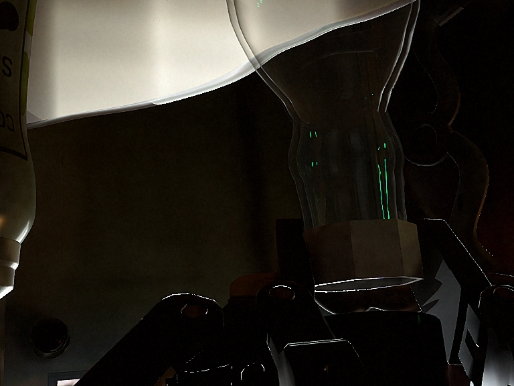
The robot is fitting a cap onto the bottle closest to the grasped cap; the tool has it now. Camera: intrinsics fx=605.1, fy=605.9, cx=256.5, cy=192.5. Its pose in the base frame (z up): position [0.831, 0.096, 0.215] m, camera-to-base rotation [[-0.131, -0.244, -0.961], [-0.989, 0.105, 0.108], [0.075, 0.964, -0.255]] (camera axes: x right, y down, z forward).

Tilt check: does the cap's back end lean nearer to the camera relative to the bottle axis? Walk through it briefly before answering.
If it were straight, the cap would be seen about 88° from end-on
It's seen about 81° from end-on
Its back end leans 88 - 81 = 7° nearer to the camera, so its leading end points further from the camera
=> yes
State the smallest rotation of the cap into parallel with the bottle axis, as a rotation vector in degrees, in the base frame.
[2, -7, 0]
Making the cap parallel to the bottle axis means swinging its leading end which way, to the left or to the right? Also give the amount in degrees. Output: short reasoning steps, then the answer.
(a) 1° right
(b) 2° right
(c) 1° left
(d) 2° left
Leading end at [368, 322]
10 mm back along its center line: [371, 364]
If it were straight, that would be at [373, 364]
The difference has a component of 1.2 px to the left
At about 4.15 px/mm, that's 1.2 / 4.15 = 0.3 mm
Its back end leans asin(0.3 / 10) = 2° that way, so its leading end points to the right
=> d
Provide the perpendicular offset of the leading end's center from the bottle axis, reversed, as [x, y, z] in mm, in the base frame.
[0.7, 0.3, 0.0]
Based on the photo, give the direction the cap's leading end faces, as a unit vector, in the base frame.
[-0.13, -0.04, -0.99]
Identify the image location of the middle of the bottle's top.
[362, 284]
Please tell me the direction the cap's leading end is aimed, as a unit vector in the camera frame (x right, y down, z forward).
[-0.02, -0.93, 0.37]
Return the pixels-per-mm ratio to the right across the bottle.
4.0
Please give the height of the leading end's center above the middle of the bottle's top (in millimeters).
9.4 mm
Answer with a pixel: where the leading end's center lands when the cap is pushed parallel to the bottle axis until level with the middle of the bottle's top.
[363, 285]
